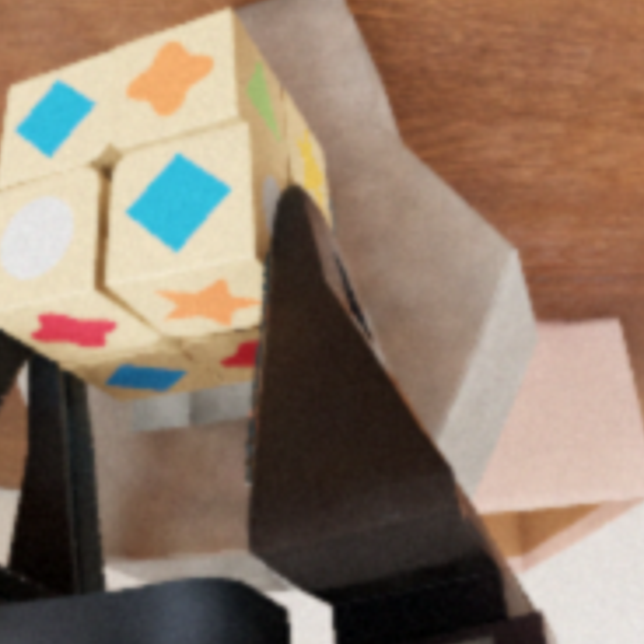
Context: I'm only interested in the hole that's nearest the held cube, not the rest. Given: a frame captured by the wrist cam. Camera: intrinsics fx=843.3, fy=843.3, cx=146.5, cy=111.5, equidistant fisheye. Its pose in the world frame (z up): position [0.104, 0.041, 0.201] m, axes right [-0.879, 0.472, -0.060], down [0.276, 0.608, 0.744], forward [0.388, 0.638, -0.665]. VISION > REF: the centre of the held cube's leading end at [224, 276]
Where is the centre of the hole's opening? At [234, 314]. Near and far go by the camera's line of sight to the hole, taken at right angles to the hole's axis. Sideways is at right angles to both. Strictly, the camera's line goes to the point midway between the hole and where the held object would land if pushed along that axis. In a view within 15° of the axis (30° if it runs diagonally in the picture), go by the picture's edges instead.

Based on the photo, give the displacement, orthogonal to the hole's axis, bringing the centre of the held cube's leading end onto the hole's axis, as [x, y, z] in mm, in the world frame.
[6.3, 0.0, -1.9]
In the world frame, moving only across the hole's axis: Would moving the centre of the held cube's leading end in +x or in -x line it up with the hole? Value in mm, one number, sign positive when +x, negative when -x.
6.3
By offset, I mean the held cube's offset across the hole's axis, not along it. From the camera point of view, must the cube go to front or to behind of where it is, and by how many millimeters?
To behind, 5.2 mm
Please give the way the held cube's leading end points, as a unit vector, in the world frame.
[0.01, 1.00, -0.09]
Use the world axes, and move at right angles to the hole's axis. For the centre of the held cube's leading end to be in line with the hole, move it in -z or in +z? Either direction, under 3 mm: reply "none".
none
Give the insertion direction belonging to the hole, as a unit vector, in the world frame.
[0.00, 1.00, 0.00]
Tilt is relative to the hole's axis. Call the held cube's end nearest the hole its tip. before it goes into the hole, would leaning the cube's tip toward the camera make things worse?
no
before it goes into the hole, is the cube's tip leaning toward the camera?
no
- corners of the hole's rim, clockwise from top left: [143, 244], [333, 196], [348, 399], [129, 432]
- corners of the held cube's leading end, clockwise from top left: [125, 204], [323, 150], [347, 363], [120, 403]
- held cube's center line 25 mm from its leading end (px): [171, 224]
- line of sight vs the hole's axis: 36°
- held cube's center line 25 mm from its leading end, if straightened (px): [171, 214]
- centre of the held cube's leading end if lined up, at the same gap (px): [198, 274]
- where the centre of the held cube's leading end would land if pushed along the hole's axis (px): [259, 316]
